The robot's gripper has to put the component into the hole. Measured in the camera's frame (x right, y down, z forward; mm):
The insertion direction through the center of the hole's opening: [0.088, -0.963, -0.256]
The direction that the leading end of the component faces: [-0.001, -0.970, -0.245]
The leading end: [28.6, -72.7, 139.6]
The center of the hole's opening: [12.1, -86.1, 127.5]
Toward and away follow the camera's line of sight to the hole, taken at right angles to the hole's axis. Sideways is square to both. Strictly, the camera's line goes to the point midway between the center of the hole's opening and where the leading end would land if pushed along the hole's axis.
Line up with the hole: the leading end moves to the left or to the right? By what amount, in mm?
left, 17 mm

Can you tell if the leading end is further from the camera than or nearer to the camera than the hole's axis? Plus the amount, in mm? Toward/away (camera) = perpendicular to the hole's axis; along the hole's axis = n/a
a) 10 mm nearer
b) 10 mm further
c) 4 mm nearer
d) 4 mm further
b

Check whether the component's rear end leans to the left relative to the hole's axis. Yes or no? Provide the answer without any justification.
no
